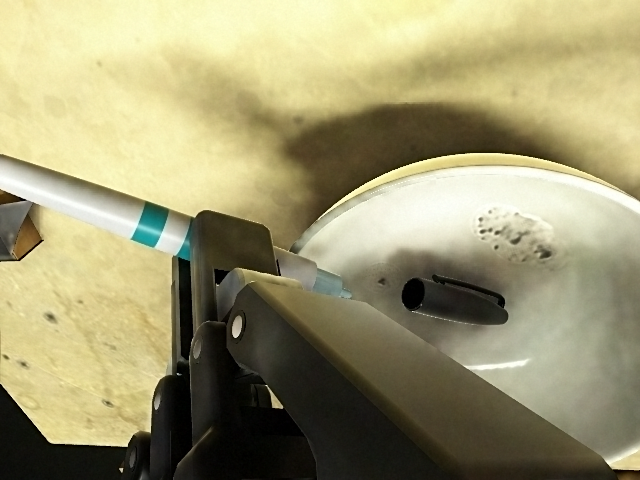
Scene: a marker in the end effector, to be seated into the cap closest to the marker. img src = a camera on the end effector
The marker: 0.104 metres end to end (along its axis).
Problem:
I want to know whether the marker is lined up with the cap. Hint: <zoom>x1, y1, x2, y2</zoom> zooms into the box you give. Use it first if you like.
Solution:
<zoom>250, 160, 510, 420</zoom>
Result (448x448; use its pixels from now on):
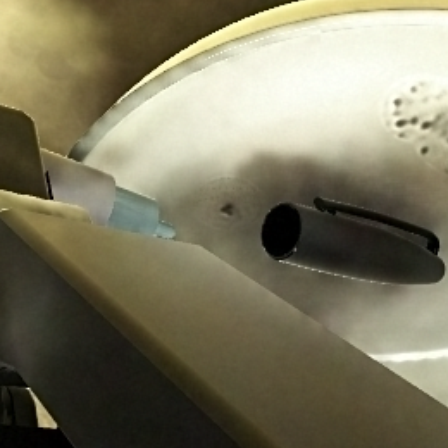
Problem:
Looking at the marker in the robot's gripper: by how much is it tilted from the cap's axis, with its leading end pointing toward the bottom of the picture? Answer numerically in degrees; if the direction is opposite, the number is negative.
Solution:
+5
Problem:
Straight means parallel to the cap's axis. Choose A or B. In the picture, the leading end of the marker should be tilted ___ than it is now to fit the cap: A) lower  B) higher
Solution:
B
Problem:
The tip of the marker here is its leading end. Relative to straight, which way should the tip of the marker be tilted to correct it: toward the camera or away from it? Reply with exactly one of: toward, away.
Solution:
away
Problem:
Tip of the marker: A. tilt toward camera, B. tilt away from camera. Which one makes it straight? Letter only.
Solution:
B
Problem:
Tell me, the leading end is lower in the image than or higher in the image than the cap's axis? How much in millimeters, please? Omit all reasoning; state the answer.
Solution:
lower, 5.4 mm
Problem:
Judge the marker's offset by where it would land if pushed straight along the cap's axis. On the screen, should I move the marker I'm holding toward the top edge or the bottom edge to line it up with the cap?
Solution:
top
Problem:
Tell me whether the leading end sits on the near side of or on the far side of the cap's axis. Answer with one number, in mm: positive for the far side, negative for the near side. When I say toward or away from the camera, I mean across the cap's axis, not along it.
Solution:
-2.4
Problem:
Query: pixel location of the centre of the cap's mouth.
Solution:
(280, 230)
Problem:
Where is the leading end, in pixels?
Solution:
(174, 233)
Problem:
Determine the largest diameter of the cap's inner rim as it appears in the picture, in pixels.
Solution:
52 px
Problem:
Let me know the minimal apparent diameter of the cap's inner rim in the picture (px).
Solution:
36 px
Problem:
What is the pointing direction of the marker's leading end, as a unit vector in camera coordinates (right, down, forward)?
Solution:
[0.85, 0.33, 0.41]
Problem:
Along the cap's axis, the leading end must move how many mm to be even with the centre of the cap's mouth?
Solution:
27.8 mm
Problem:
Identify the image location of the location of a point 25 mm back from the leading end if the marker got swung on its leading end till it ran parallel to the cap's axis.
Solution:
(58, 206)
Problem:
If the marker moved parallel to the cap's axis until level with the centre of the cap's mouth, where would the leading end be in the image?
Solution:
(283, 258)
